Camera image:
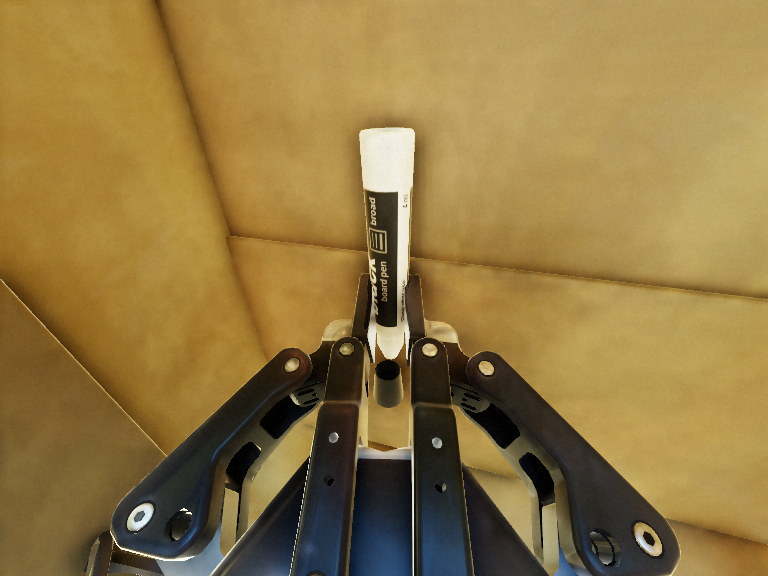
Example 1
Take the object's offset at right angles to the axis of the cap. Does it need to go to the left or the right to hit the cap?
left
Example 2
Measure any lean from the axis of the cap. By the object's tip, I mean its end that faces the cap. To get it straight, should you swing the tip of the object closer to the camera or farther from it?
closer
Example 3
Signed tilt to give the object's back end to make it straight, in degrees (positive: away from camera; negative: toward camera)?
+1.7°
